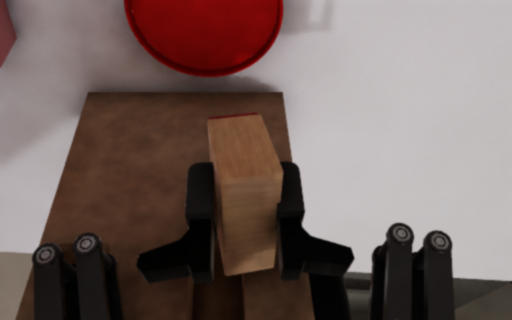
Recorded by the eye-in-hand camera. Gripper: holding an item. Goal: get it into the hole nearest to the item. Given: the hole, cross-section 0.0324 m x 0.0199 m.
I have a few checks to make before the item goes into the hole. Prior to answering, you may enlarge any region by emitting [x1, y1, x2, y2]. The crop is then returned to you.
[120, 60, 380, 320]
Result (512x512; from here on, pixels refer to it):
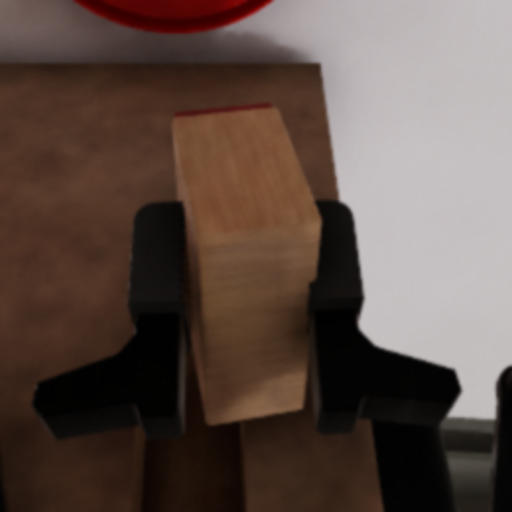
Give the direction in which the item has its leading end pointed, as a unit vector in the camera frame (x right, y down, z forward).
[-0.02, 0.75, 0.66]
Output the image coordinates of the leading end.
(240, 350)
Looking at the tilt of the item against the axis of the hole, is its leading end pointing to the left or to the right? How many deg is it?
1° right
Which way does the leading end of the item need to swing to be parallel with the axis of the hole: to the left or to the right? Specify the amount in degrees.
1° left
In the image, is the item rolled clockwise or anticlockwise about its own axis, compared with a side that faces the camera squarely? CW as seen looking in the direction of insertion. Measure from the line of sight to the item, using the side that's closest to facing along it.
Anticlockwise
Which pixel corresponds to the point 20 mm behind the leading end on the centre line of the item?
(240, 276)
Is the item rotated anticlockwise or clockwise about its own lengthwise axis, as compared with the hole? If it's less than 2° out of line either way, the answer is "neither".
Anticlockwise
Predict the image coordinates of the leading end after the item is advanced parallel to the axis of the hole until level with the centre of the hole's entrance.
(239, 372)
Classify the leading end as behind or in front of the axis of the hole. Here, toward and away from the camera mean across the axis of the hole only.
Behind
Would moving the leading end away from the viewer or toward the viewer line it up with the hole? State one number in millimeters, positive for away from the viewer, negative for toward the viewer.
-12
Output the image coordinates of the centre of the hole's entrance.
(189, 434)
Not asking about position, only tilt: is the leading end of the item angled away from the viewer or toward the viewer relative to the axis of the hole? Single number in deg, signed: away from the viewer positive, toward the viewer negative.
-11
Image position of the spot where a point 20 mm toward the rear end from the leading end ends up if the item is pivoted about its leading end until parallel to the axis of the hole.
(242, 294)
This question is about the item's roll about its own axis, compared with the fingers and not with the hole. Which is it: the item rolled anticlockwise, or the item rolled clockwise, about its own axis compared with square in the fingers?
Anticlockwise
